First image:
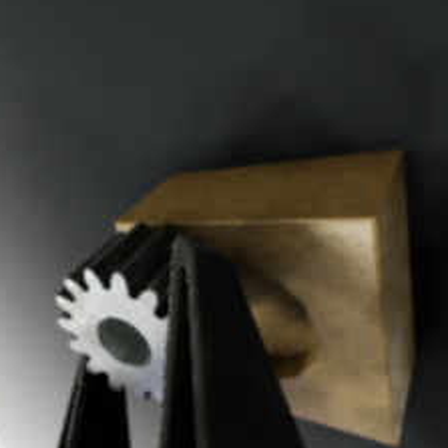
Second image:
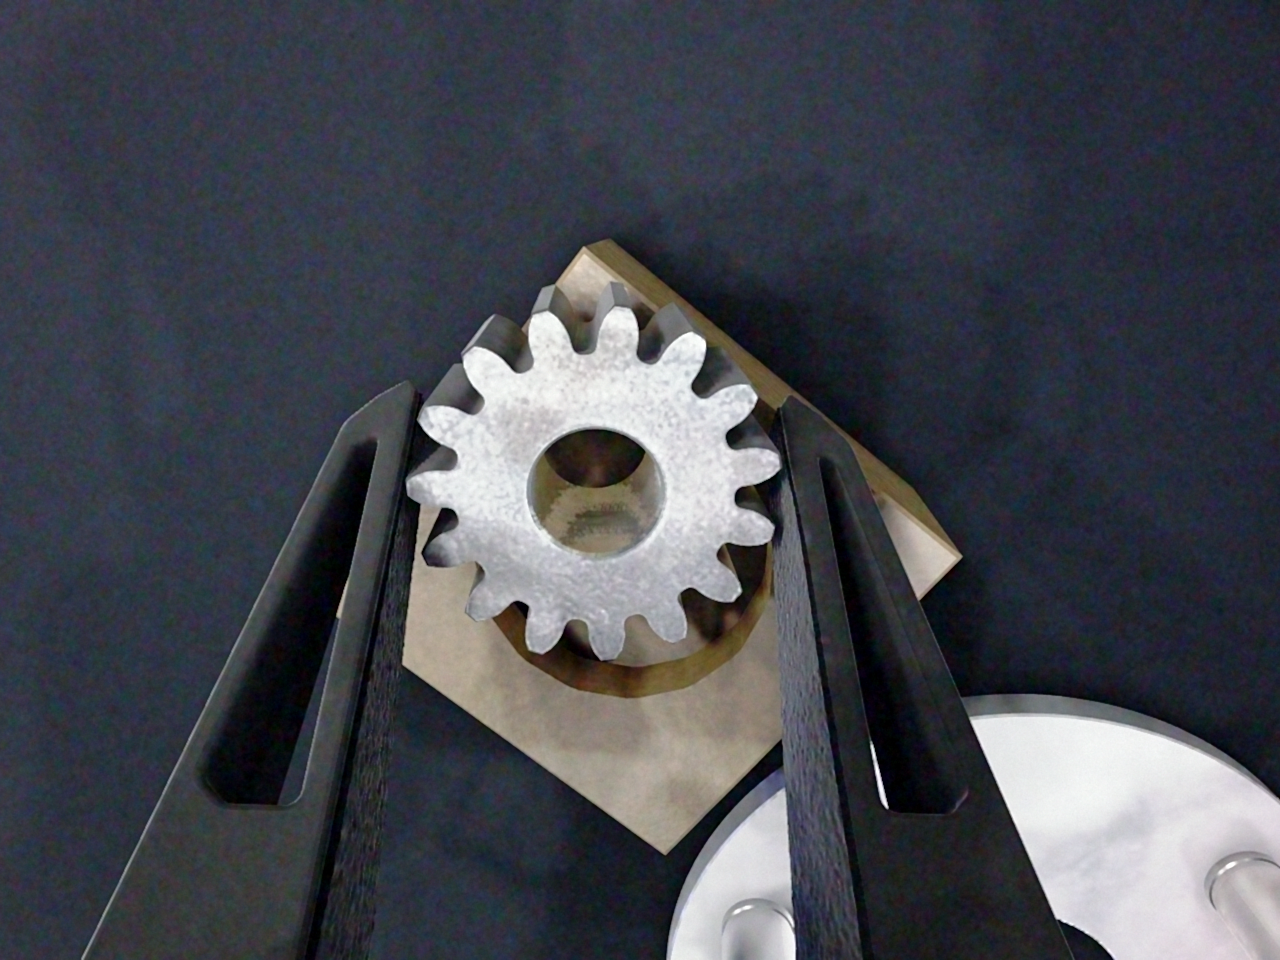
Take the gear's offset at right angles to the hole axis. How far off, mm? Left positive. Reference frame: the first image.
20.8 mm
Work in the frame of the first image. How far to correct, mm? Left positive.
-20.8 mm
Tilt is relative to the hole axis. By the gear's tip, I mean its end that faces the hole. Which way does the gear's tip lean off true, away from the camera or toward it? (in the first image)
Away
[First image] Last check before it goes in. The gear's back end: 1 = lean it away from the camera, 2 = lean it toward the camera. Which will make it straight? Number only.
1
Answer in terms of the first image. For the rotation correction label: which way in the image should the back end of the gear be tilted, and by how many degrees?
Left, 2°
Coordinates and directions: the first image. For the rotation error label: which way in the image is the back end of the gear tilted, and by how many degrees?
Right, 2°
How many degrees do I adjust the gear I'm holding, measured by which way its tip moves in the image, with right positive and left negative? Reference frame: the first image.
2°
